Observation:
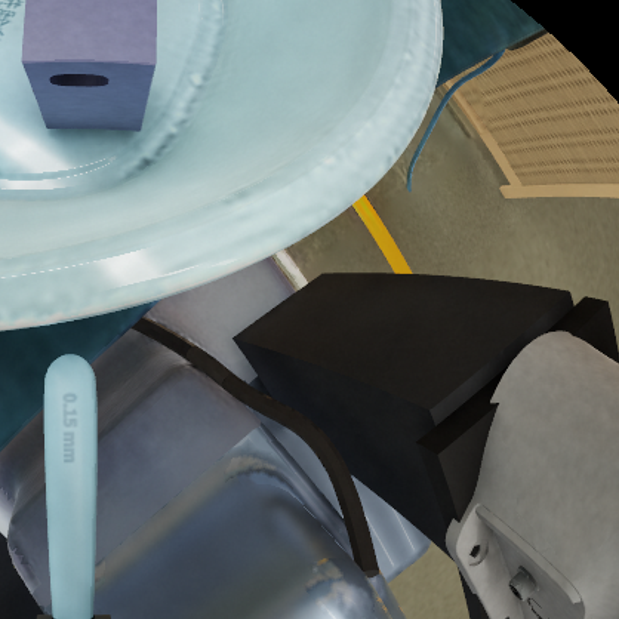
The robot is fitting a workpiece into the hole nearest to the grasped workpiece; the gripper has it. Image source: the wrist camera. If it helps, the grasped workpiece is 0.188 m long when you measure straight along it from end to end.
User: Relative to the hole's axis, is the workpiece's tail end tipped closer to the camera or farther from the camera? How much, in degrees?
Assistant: 14 deg closer
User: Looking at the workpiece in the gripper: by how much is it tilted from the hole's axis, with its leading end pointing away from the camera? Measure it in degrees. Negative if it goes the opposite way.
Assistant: 14
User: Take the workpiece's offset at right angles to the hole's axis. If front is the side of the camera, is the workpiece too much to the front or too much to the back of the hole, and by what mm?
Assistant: Too much to the front, 2 mm.
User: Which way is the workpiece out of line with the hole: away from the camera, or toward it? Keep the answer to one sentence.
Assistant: It is out of line toward the camera.
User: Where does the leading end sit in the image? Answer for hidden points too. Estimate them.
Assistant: [70, 354]
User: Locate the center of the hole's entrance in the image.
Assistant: [79, 80]
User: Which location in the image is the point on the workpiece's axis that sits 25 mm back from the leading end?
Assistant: [69, 439]
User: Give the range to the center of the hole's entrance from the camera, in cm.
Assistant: 16.3 cm
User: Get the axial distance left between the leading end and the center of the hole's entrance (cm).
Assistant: 8.6
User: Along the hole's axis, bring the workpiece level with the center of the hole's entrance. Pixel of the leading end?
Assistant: [80, 77]
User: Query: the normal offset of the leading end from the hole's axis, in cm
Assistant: 0.2
